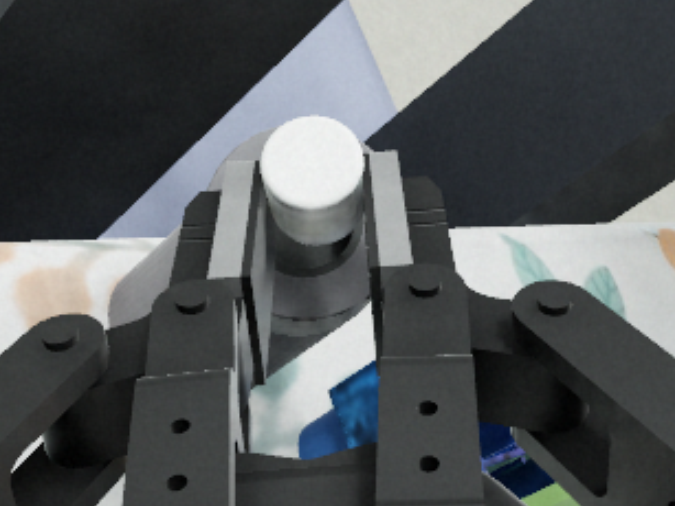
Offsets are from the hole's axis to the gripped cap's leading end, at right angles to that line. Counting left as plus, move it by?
2 mm
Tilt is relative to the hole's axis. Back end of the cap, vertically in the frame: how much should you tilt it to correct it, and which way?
7°, down
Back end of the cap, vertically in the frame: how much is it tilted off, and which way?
7°, up
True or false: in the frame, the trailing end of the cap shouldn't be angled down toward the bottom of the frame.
False
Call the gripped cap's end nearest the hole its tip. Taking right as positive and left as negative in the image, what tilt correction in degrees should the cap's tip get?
-8°
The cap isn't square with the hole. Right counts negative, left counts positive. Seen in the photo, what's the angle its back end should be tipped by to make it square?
-8°
